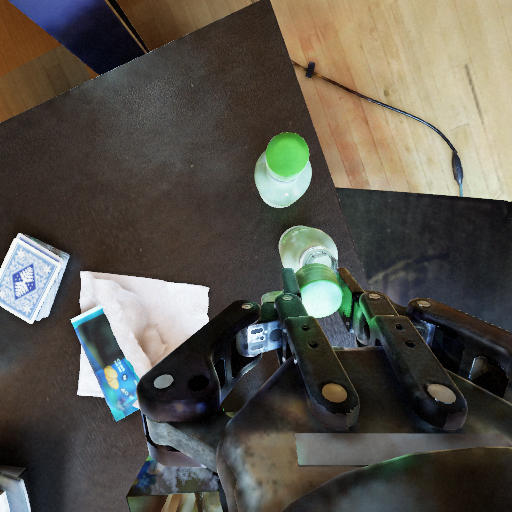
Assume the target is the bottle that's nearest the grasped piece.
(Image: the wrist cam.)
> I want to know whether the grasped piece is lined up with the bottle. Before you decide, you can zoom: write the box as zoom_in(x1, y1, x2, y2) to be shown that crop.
zoom_in(270, 210, 380, 320)
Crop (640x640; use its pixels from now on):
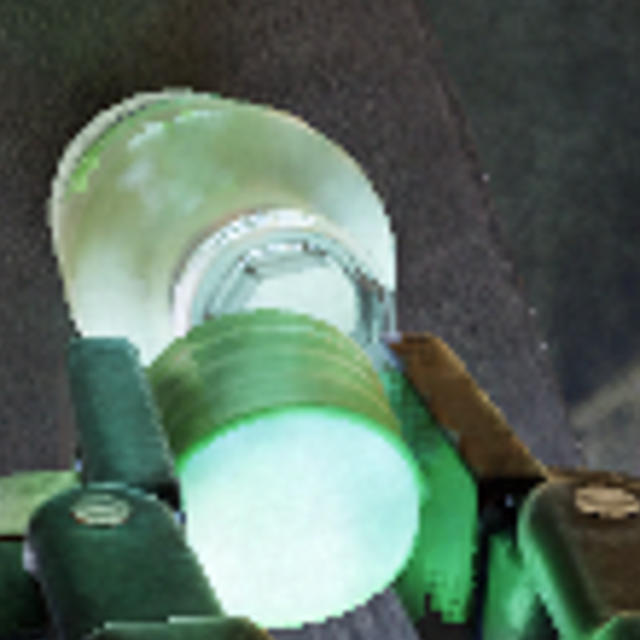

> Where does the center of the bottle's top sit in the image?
(311, 347)

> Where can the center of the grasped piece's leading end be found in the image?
(253, 416)

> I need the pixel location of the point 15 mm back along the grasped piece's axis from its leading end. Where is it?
(283, 504)

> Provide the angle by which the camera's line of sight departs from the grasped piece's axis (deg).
35 degrees

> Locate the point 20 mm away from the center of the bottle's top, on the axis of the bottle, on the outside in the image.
(349, 385)

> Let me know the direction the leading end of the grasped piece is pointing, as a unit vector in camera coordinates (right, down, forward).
[0.00, -0.46, 0.89]

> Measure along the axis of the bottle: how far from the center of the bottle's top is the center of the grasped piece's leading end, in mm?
Can't tell exactly when looking along the axis: probably 0 to 13 mm. A side view would settle it.

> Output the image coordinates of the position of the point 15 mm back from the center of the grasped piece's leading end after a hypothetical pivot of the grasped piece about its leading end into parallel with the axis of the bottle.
(277, 452)

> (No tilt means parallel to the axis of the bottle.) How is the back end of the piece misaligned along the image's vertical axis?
Tilted down

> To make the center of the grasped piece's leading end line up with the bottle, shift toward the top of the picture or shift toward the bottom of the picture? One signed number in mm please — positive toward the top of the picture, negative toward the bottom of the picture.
5.4

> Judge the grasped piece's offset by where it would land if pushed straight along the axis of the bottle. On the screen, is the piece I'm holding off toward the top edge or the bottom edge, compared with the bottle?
bottom

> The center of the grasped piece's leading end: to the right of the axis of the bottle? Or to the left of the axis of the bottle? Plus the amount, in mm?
Left, 7.4 mm

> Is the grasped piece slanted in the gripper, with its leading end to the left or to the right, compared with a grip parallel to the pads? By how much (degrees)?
Left, 1 degree
